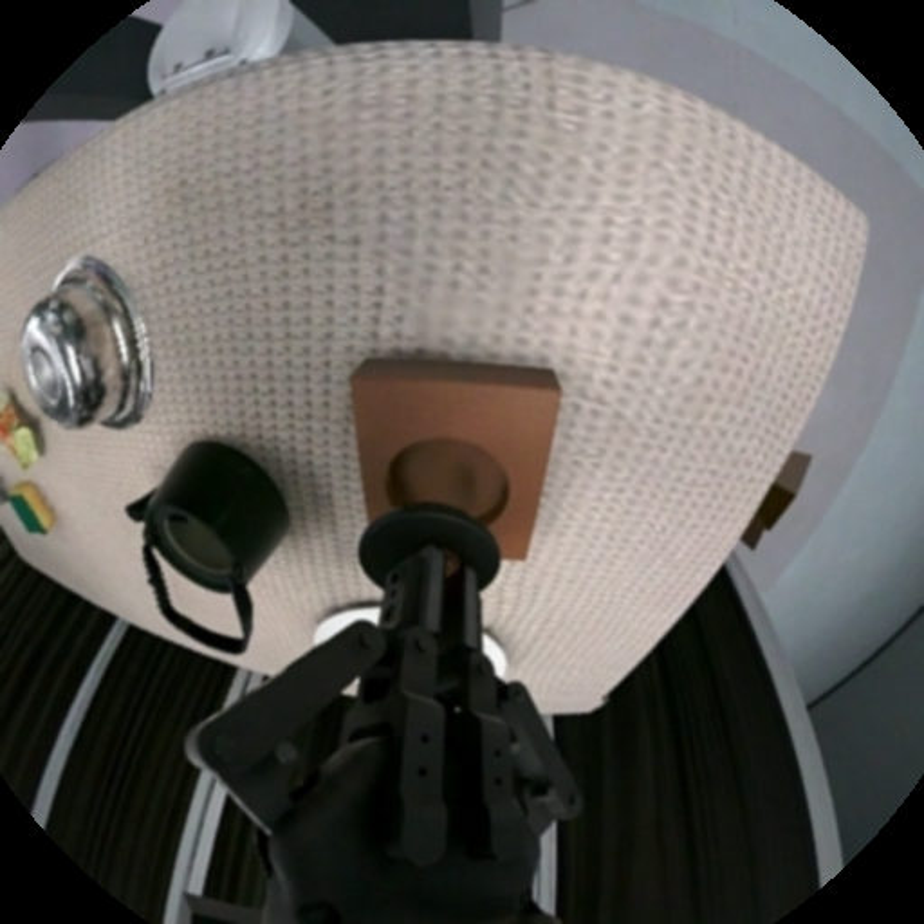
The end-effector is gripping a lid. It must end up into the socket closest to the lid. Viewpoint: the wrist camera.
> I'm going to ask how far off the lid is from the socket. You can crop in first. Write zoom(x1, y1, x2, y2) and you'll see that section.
zoom(330, 410, 590, 670)
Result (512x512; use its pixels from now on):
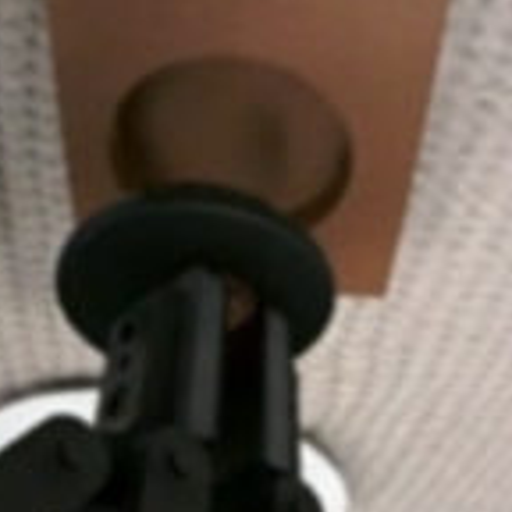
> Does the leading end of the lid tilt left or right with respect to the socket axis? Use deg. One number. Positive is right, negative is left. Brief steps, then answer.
Leading end at x=197, y=262
10 mm back along its center line: x=194, y=297
If it were straight, that would be at x=191, y=296
The difference has a component of 2.9 px right
At about 4.76 px/mm, that's 2.9 / 4.76 = 0.6 mm
Its back end leans asin(0.6 / 10) = 3° that way, so its leading end points left
Final answer: -3
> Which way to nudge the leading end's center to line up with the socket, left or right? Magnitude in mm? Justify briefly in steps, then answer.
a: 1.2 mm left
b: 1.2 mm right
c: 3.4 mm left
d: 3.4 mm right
Leading end at x=197, y=262, socket at x=228, y=161
Gap along the axis ≈ 29.0 mm
Pushed straight in, it lands at x=212, y=177
Its miss has a component of 13.7 px left
Scale that way ≈ 4.07 px/mm
Offset = 13.7 / 4.07 = 3.4 mm
Final answer: d
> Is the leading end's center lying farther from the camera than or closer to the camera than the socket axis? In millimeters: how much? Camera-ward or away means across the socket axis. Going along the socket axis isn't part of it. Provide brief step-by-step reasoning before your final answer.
Leading end at x=197, y=262, socket at x=228, y=161
Gap along the axis ≈ 29.0 mm
Pushed straight in, it lands at x=212, y=177
Its miss has a component of 18.8 px farther from the camera
Scale that way ≈ 3.1 px/mm
Offset = 18.8 / 3.1 = 6.1 mm
Final answer: farther, 6.1 mm
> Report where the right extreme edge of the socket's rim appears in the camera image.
x=350, y=181
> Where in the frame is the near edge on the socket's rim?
x=246, y=56
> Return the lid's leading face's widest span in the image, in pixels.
218 px
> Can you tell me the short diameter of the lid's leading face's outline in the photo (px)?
148 px
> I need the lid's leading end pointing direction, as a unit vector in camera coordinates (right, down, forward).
[0.00, -0.57, 0.82]
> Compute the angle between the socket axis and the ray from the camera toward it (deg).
39°
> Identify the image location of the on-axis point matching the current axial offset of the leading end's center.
x=215, y=246
